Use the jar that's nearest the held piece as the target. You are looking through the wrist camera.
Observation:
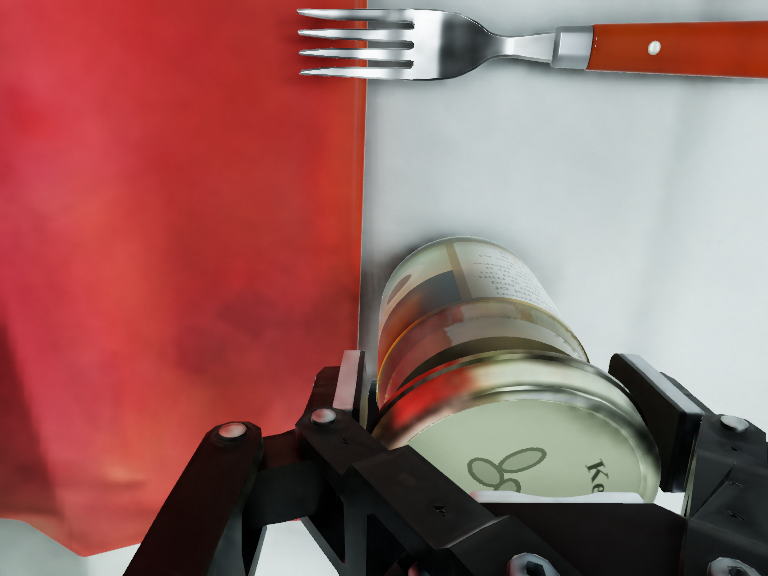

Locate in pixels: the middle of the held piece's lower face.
(501,463)

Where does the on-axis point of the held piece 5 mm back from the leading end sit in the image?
(504,478)

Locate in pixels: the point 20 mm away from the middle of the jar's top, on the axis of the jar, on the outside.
(508,482)

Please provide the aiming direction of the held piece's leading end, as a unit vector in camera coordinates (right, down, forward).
[0.00, -0.49, 0.87]

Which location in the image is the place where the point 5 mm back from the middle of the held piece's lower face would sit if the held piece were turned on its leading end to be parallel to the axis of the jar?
(504,477)

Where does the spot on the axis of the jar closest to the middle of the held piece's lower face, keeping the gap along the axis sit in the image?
(507,481)

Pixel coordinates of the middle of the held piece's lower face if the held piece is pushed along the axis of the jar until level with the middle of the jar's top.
(488,417)

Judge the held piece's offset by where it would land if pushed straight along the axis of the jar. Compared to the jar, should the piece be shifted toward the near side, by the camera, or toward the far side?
Toward the far side, 6 mm.

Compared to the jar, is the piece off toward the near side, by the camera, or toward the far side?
Toward the near side, 6 mm.

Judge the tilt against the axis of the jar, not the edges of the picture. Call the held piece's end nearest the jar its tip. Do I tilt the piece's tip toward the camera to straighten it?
No.

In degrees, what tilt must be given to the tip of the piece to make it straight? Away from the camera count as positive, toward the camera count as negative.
+6.3°

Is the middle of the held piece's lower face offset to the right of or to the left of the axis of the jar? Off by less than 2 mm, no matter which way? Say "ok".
ok

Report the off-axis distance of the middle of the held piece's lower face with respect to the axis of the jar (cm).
0.6 cm
